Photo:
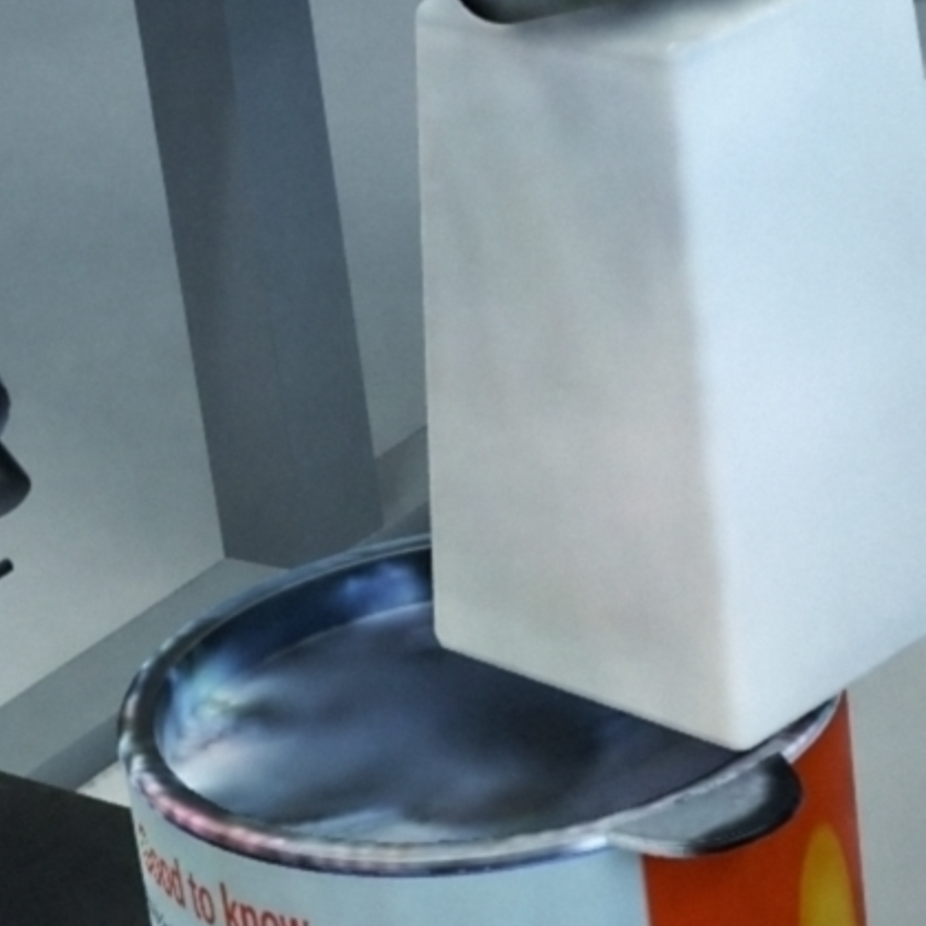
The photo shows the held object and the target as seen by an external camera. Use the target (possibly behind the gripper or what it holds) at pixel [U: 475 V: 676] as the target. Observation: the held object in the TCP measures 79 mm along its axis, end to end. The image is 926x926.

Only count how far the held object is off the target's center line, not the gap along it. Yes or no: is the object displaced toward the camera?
Yes

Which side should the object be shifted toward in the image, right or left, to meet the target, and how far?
Left, 21.4 mm

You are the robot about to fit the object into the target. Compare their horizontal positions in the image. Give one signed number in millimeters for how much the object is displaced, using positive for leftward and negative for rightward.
-21.4 mm

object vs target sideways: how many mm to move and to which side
21.4 mm, left
